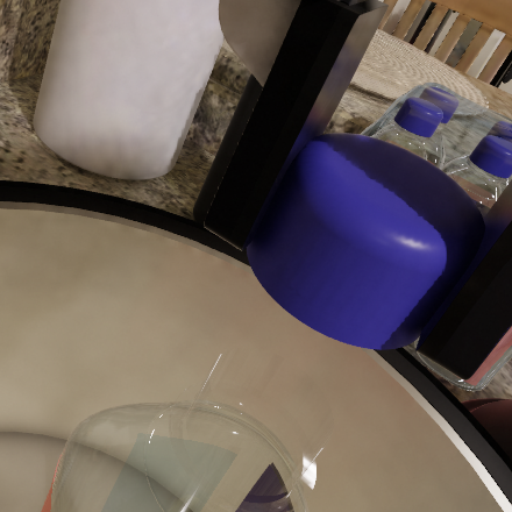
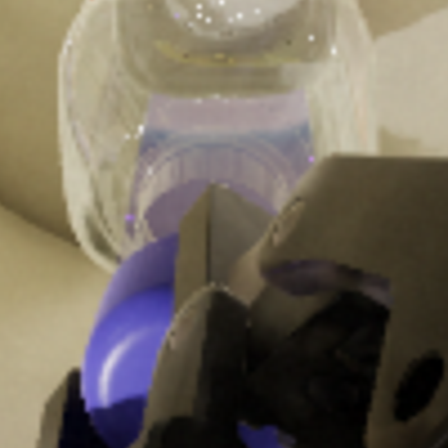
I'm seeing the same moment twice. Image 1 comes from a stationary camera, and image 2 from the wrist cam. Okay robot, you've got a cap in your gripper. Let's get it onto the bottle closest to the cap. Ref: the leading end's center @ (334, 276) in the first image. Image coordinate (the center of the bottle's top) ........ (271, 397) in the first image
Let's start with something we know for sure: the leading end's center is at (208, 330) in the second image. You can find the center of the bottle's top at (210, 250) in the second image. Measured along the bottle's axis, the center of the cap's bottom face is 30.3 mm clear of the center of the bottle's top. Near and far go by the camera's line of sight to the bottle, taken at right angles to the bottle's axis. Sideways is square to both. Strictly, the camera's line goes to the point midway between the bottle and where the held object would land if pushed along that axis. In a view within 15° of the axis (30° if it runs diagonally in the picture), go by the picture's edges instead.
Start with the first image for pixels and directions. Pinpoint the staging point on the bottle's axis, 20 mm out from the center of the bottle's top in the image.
(319, 323)
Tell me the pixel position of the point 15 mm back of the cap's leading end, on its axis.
(380, 206)
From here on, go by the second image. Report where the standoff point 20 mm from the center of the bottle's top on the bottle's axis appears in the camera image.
(207, 309)
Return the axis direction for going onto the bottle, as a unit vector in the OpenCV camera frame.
[0.12, -0.39, 0.91]
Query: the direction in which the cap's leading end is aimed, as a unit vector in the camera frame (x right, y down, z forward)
[0.20, -0.35, 0.91]
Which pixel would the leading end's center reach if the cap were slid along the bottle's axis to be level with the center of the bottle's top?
(213, 237)
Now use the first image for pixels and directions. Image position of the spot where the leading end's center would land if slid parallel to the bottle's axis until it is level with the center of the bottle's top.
(260, 393)
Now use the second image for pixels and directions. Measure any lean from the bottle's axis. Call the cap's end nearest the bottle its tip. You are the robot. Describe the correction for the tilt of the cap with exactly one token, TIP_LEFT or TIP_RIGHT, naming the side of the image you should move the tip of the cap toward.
TIP_LEFT
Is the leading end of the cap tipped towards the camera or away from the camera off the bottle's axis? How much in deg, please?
2.0 degrees away
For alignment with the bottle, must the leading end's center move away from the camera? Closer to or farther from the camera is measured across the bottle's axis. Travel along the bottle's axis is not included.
Yes
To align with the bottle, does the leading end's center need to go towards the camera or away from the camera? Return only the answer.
Away
